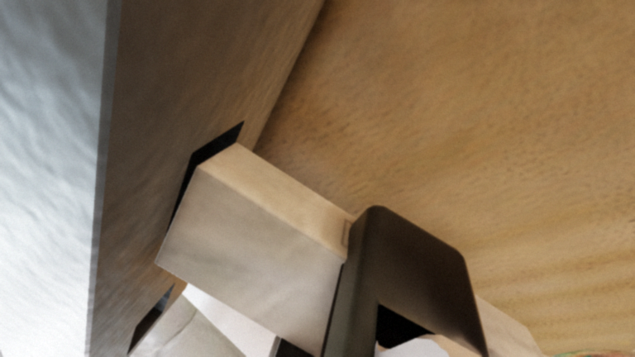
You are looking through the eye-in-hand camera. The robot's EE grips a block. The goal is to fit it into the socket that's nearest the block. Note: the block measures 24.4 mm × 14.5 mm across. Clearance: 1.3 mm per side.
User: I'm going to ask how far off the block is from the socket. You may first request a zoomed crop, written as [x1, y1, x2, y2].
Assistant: [40, 17, 380, 357]
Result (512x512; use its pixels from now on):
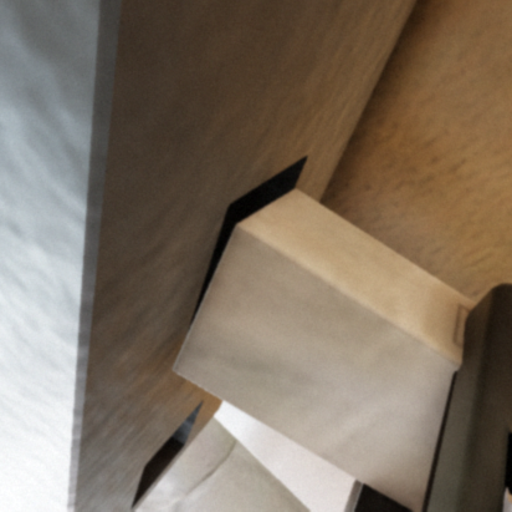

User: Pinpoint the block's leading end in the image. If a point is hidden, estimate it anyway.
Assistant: [234, 276]

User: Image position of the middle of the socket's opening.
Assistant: [245, 250]

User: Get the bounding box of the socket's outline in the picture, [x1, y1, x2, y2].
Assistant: [183, 153, 309, 345]

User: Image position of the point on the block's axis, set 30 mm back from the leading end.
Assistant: [426, 394]

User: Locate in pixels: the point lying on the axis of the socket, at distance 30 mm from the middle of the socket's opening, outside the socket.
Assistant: [426, 368]

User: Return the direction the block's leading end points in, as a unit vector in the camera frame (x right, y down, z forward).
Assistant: [-0.84, -0.54, -0.07]

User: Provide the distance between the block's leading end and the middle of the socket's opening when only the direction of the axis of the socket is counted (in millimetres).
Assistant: 1 mm

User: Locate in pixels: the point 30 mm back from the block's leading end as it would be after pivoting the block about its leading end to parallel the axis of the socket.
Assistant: [424, 399]

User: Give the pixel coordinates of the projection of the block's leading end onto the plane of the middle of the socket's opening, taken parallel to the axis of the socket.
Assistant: [224, 269]

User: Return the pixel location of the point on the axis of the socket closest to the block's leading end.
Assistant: [254, 256]

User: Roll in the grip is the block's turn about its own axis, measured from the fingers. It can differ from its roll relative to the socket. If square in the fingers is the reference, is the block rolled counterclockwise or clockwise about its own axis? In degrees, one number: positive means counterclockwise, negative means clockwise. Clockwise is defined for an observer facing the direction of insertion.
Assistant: -11

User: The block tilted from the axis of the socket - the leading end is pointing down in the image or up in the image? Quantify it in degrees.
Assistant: down, 1°

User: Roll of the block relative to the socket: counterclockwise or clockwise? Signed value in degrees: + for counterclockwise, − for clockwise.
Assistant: -9

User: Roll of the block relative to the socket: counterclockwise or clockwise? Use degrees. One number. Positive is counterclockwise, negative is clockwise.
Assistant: -9

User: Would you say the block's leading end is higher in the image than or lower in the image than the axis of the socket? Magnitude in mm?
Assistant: lower, 4 mm

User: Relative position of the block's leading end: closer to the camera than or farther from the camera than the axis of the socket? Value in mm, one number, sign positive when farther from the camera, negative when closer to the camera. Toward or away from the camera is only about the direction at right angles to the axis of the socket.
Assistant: -2

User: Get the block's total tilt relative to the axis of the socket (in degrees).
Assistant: 2°
